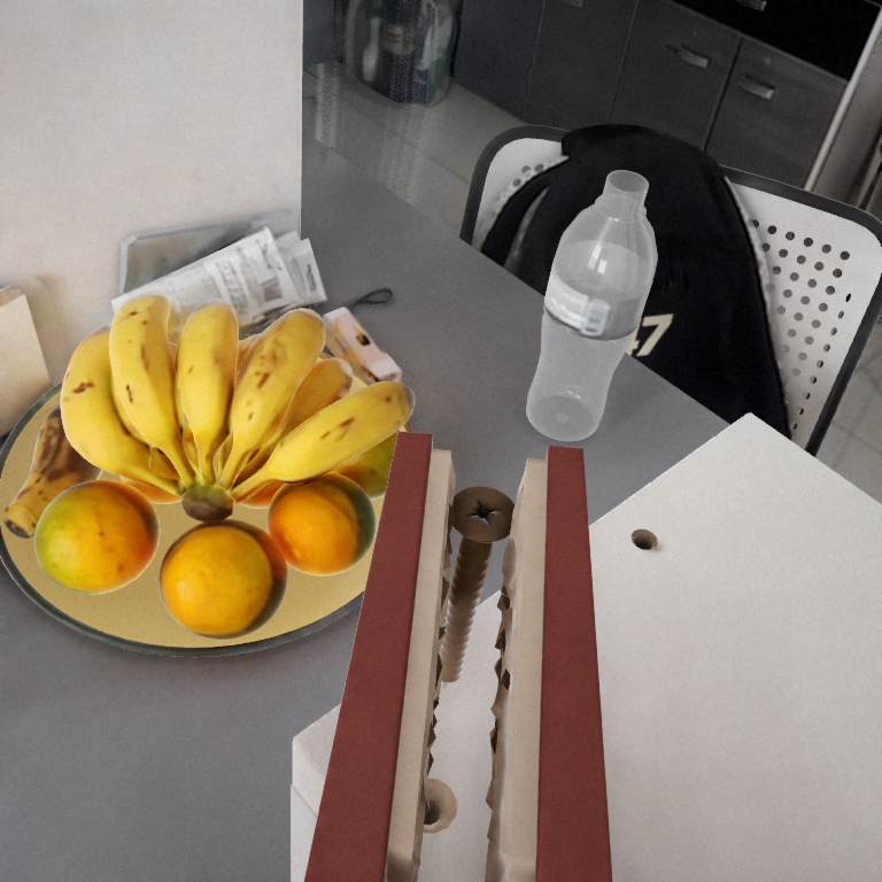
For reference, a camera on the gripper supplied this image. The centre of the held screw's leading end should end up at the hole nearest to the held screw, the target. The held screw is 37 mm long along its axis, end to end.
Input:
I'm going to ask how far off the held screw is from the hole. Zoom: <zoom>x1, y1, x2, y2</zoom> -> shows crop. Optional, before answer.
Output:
<zoom>210, 500, 590, 880</zoom>
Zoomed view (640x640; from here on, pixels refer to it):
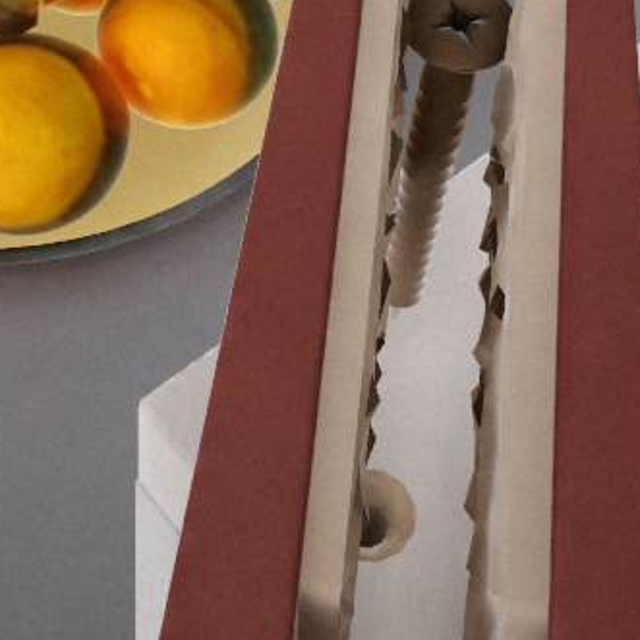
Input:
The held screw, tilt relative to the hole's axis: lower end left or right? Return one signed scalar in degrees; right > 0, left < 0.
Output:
0
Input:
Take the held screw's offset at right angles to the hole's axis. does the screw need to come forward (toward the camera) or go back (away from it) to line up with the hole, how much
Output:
forward, 9 mm
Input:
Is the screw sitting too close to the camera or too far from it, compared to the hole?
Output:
Too far
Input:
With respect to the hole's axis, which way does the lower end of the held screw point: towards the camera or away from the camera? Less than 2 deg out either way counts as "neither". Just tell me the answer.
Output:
neither
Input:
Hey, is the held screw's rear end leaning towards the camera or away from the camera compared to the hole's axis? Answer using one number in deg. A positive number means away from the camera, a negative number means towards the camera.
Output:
0
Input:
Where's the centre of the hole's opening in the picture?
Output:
(368, 514)
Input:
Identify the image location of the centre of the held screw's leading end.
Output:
(393, 319)
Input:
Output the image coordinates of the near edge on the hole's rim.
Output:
(359, 553)
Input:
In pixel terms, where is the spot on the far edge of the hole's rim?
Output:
(377, 476)
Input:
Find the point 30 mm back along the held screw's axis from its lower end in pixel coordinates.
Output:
(446, 85)
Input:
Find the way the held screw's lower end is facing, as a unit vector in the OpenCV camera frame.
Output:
[-0.11, 0.69, 0.72]
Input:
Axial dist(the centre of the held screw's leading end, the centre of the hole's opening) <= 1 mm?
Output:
no
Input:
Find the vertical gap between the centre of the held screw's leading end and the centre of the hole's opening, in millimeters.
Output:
15 mm
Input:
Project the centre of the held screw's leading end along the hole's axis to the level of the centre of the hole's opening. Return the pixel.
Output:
(373, 408)
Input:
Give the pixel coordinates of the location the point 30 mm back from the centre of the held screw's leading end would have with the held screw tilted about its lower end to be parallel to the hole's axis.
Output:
(445, 84)
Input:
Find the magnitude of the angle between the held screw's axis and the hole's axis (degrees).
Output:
0 deg
